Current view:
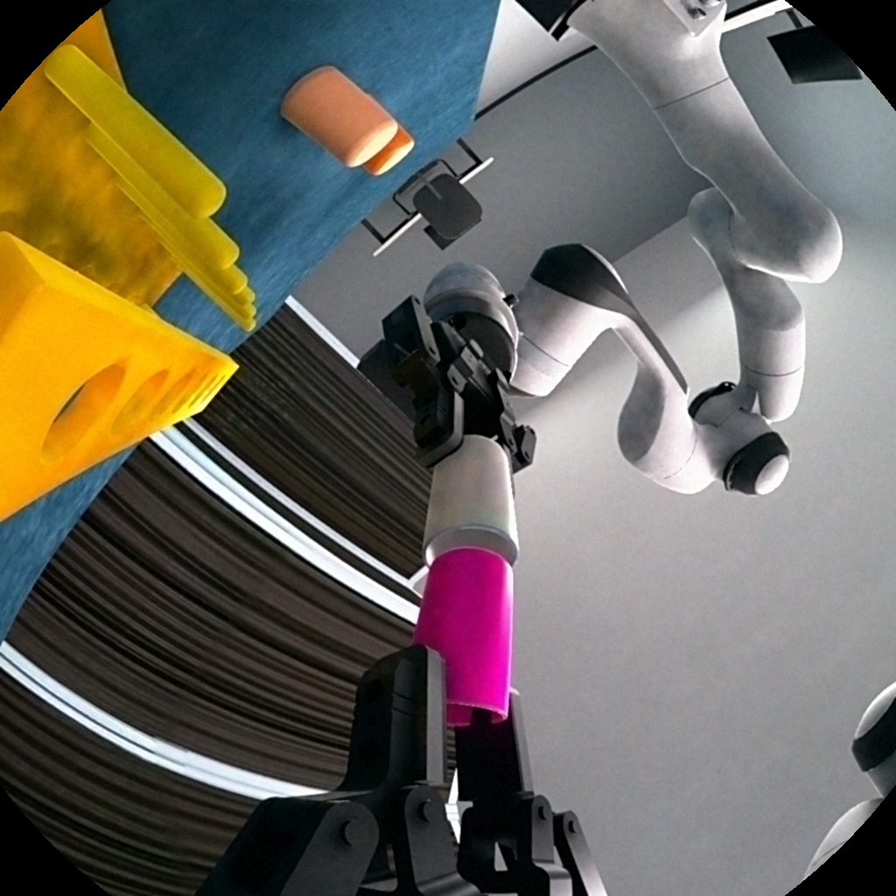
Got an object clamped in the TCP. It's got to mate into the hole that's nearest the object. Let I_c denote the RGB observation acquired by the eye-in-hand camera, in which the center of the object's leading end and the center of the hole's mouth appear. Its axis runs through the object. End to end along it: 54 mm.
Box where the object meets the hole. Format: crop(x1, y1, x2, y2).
crop(360, 500, 650, 790)
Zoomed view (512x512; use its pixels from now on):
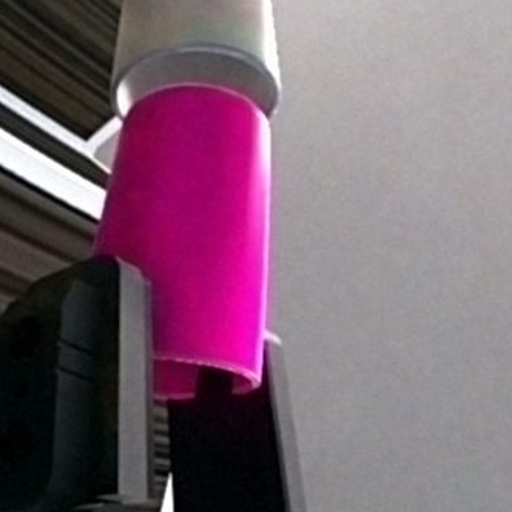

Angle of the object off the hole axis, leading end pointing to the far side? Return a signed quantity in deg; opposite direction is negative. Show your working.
If it were straight, the object would be seen about 55° from end-on
It's seen about 55° from end-on
Its back end leans 55 - 55 = 0°
Answer: 0

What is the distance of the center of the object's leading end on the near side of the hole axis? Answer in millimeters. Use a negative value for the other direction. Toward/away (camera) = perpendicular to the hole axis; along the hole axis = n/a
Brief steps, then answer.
Leading end at [197, 119], hole at [195, 102]
Gap along the axis ≈ 5.6 mm
Pushed straight in, it lands at [196, 97]
Its miss has a component of 4.4 px to the near side
Scale that way ≈ 2.84 px/mm
Offset = 4.4 / 2.84 = 1.5 mm
Answer: 1.5

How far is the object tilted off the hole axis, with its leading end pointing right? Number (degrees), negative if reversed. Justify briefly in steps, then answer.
Leading end at [197, 119]
50 mm back along its center line: [173, 357]
If it were straight, that would be at [197, 357]
The difference has a component of 23.4 px left
At about 6.16 px/mm, that's 23.4 / 6.16 = 3.8 mm
Its back end leans asin(3.8 / 50) = 4° that way, so its leading end points right
Answer: 4

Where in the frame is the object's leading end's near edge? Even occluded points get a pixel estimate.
[196, 77]

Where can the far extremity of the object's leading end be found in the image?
[197, 154]

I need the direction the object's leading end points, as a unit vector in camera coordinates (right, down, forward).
[0.11, -0.60, 0.79]
